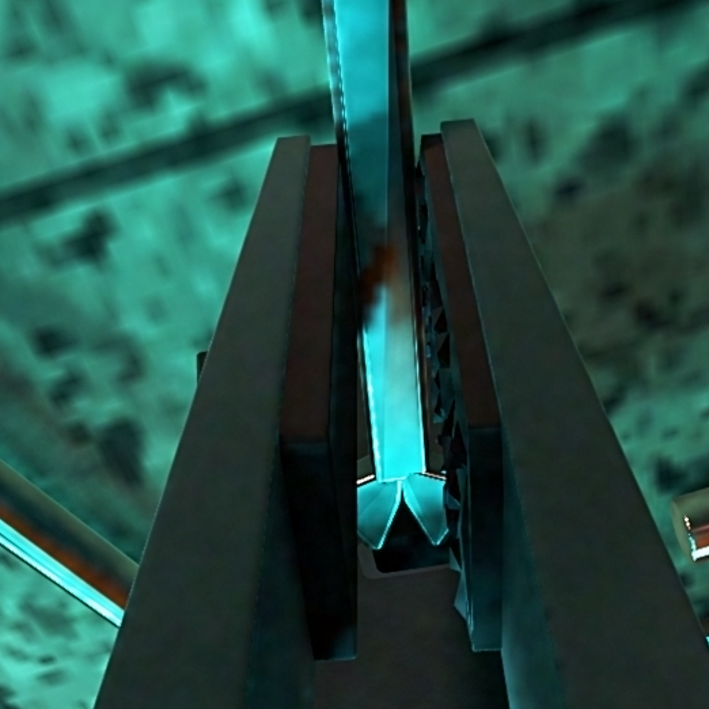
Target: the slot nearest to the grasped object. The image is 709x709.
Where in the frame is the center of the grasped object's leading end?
[405, 538]
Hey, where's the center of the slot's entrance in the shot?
[435, 548]
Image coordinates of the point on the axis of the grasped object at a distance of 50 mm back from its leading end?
[376, 164]
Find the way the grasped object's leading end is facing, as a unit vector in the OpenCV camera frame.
[0.10, 0.74, 0.67]
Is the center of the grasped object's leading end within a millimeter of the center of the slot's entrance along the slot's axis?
Yes
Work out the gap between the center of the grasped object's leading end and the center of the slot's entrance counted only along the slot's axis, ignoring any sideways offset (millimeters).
0.6 mm
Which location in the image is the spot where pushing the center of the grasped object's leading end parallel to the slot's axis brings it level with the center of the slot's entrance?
[406, 541]
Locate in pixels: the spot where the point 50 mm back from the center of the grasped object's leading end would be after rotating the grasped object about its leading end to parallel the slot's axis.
[372, 162]
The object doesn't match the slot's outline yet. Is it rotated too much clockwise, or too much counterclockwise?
It's rotated too much clockwise.
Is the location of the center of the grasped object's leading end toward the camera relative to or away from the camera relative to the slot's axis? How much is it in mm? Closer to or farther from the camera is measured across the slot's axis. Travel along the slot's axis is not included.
Away, 1.6 mm
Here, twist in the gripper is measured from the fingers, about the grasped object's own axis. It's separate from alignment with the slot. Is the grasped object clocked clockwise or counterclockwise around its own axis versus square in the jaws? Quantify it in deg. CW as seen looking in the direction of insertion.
0°
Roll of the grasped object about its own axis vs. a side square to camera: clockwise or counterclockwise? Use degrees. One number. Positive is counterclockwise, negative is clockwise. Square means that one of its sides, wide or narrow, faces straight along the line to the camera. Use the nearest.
0
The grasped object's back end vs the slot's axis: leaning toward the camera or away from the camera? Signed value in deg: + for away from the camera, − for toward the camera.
-1
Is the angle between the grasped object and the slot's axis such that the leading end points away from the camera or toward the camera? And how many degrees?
Away, 1°
